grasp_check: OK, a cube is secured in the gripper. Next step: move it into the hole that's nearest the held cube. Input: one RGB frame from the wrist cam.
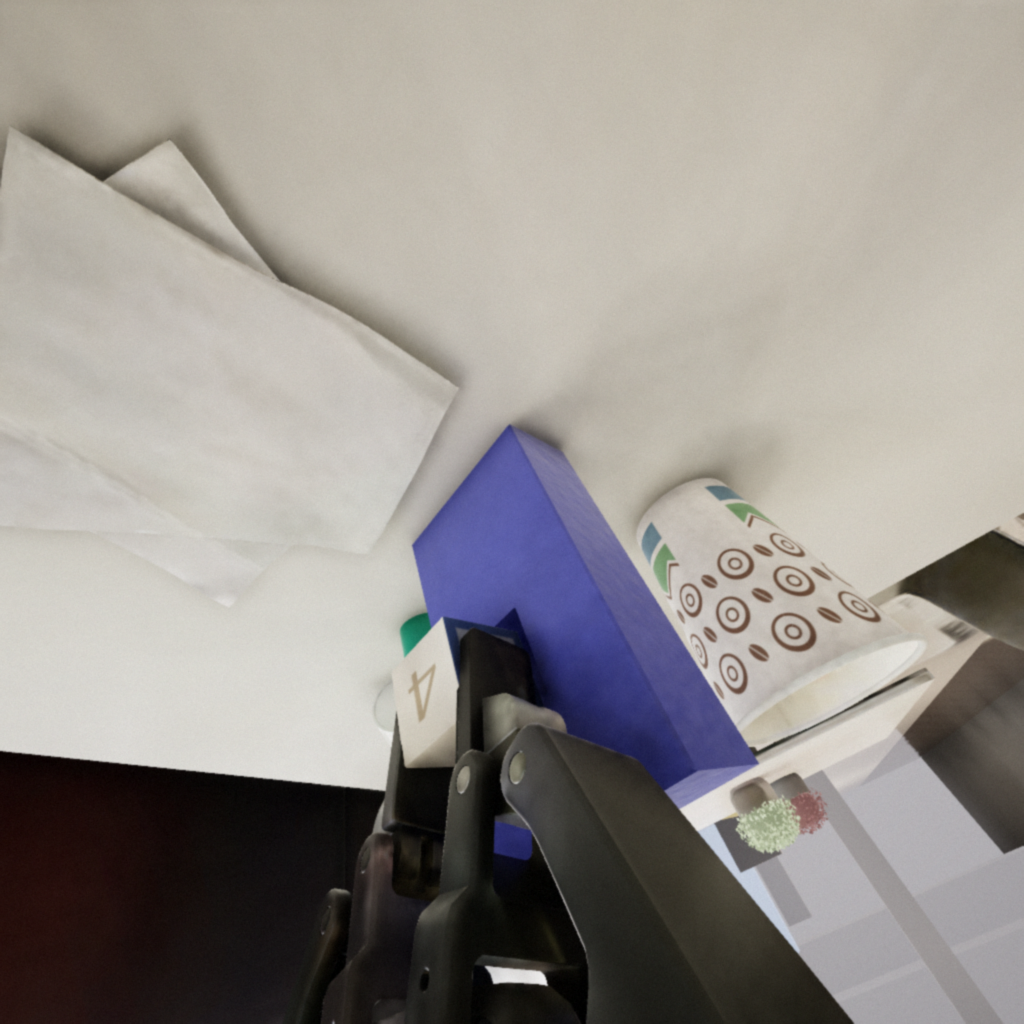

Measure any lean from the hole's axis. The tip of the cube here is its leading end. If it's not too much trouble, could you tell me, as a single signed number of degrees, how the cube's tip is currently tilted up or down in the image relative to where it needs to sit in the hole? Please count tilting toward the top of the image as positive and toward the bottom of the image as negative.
-2°
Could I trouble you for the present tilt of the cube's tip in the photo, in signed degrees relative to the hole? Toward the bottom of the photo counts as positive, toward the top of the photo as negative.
+2°
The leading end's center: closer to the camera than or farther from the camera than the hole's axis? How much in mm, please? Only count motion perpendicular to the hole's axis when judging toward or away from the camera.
3.1 mm closer
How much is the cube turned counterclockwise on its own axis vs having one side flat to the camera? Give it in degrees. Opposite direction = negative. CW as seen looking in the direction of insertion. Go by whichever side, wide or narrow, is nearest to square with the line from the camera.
33
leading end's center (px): (503, 697)
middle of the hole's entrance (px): (500, 673)
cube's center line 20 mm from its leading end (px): (452, 692)
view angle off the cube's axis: 49 degrees
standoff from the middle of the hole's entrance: 0.9 mm
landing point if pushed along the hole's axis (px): (505, 697)
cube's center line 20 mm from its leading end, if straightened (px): (452, 694)
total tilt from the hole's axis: 2 degrees
